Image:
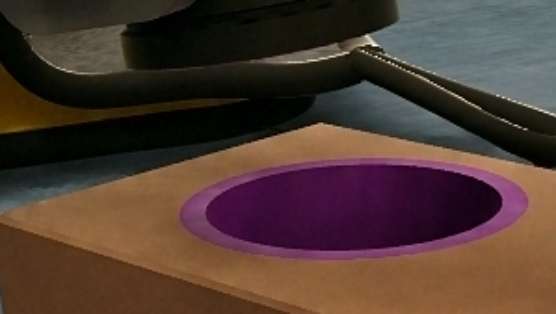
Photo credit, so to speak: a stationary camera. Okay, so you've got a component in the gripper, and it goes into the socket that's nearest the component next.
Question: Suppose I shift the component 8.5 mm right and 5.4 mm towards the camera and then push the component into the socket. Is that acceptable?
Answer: Not yet. Tilt the component's back end 6.8° right and 4.8° towards the camera, pivoting on its leading end. Then make that move, and push it straight in.

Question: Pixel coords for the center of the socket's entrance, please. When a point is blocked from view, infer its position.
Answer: (354, 204)

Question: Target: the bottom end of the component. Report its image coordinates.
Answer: (263, 44)

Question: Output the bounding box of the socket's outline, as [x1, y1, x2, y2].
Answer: [206, 164, 502, 250]

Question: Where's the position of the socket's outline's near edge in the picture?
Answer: (360, 250)

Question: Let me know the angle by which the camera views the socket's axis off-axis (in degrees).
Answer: 73.4

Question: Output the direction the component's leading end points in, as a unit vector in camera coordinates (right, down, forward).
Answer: [0.16, 0.93, 0.32]

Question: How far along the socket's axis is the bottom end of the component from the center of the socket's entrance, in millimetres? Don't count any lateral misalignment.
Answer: 16.1 mm

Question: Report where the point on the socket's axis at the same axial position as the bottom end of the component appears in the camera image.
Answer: (347, 50)

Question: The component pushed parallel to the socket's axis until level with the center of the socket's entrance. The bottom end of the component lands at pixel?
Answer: (272, 193)
